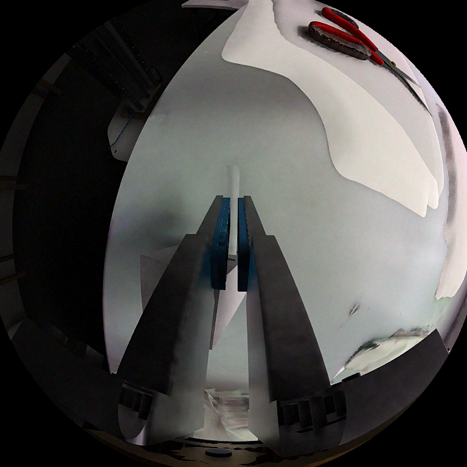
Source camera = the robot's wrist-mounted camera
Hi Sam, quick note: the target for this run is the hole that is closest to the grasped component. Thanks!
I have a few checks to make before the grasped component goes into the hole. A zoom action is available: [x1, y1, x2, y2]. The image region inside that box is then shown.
[200, 180, 300, 280]
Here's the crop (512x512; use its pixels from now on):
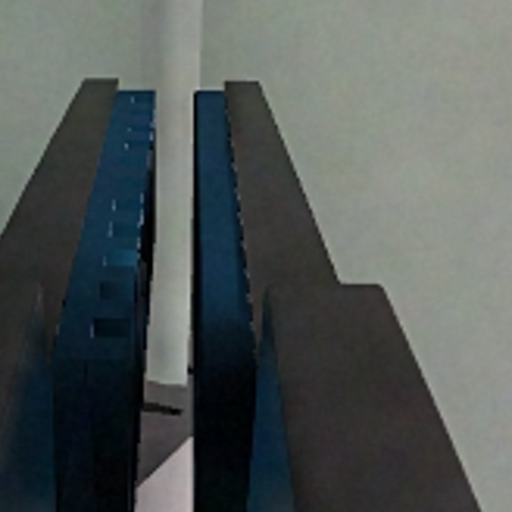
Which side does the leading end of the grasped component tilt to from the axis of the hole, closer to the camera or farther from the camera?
Farther
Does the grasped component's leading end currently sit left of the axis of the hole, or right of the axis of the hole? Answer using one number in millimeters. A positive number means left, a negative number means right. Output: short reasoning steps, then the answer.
Leading end at (165, 382), hole at (142, 405)
Gap along the axis ≈ 2.6 mm
Pushed straight in, it lands at (161, 404)
Its miss has a component of 18.5 px right
Scale that way ≈ 9.1 px/mm
Offset = 18.5 / 9.1 = 2.0 mm
Answer: -2.0
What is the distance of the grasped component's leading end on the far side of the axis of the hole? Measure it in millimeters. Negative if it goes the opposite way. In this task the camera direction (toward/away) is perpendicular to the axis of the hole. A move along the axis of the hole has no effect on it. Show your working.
Leading end at (165, 382), hole at (142, 405)
Gap along the axis ≈ 2.6 mm
Pushed straight in, it lands at (161, 404)
Its miss has a component of 4.2 px farther from the camera
Scale that way ≈ 2.54 px/mm
Offset = 4.2 / 2.54 = 1.7 mm
Answer: +1.7
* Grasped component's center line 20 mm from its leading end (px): (165, 203)
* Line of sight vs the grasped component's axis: 67°
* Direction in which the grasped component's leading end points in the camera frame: [-0.01, 0.96, 0.28]
